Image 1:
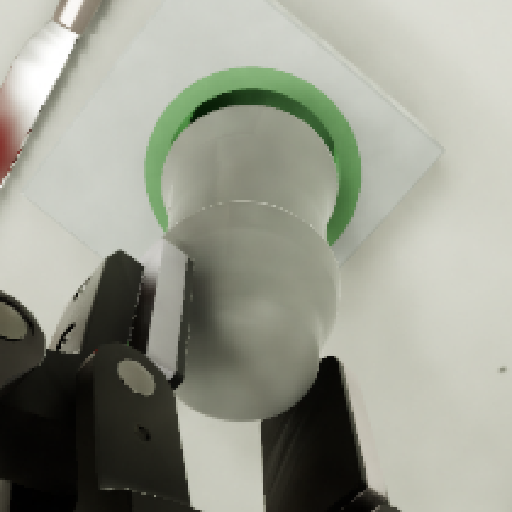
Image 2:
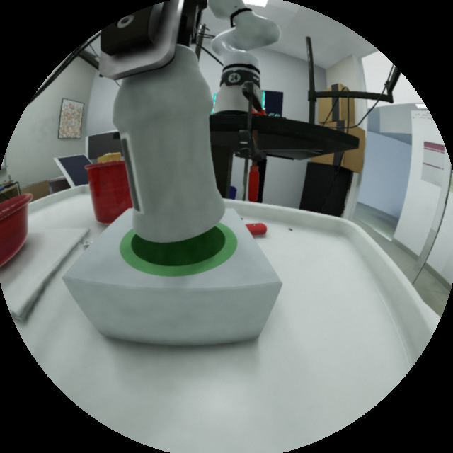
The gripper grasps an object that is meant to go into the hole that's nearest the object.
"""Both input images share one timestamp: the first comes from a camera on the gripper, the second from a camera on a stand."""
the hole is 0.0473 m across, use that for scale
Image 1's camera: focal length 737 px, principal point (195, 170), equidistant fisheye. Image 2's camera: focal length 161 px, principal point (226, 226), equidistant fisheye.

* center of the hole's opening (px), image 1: (252, 175)
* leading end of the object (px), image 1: (249, 185)
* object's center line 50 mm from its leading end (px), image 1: (242, 303)
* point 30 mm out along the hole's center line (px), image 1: (243, 208)
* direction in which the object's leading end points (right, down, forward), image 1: [0.09, -0.44, 0.89]
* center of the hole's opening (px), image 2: (177, 236)
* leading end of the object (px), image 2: (178, 212)
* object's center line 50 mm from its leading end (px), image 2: (162, 100)
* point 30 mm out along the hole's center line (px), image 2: (176, 174)
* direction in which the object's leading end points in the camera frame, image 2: [0.03, 0.82, 0.57]
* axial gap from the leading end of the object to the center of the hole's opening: 12.2 mm
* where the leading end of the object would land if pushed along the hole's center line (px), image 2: (179, 236)
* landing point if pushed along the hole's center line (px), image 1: (252, 173)
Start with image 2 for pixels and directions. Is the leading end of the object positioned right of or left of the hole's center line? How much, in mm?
right, 0.7 mm
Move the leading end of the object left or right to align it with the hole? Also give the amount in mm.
left, 0.7 mm
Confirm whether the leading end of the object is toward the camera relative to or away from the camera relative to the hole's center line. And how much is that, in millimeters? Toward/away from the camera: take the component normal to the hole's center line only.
away, 0.2 mm
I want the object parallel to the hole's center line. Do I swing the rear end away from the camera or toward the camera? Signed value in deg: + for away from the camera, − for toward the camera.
+8
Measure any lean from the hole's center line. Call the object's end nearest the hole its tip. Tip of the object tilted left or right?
Right
